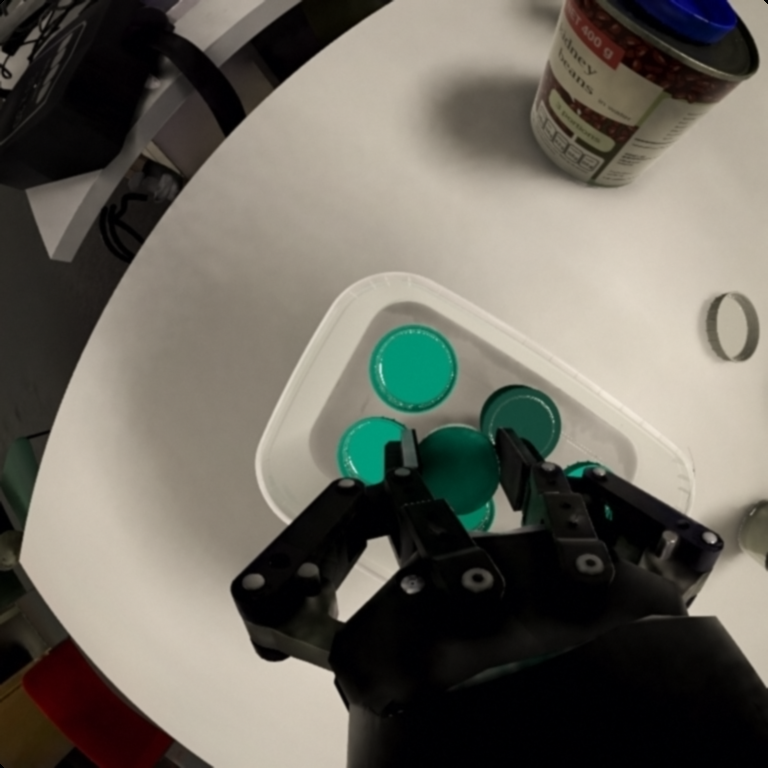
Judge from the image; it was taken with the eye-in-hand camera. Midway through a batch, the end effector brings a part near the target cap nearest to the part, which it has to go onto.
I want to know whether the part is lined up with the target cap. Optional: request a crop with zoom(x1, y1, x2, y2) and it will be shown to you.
zoom(310, 290, 600, 580)
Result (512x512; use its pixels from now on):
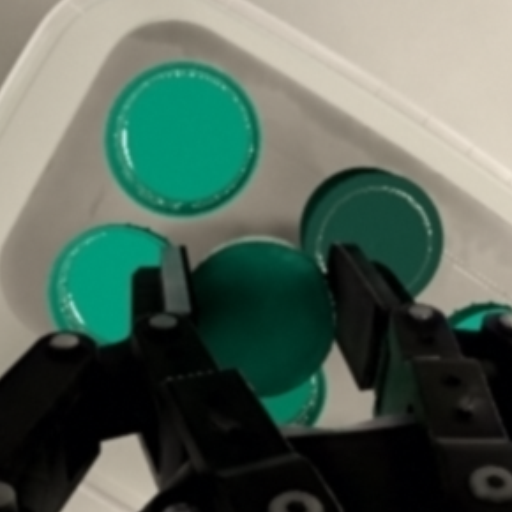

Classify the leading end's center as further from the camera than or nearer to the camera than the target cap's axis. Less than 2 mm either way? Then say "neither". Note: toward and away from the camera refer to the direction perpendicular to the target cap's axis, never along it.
nearer

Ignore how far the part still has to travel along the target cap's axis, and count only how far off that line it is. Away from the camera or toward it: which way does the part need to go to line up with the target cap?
away

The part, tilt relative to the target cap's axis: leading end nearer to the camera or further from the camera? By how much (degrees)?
8.0° further

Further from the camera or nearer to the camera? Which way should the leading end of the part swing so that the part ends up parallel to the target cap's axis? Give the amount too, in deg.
8.0° nearer

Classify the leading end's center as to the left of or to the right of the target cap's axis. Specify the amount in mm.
1 mm right

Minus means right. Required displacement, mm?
1 mm
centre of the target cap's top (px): [254, 395]
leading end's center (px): [256, 314]
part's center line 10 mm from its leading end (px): [256, 321]
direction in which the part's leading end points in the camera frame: [0.20, 0.04, 0.98]
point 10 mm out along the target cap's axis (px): [254, 411]
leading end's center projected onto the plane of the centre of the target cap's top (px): [256, 309]
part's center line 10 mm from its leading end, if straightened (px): [257, 327]
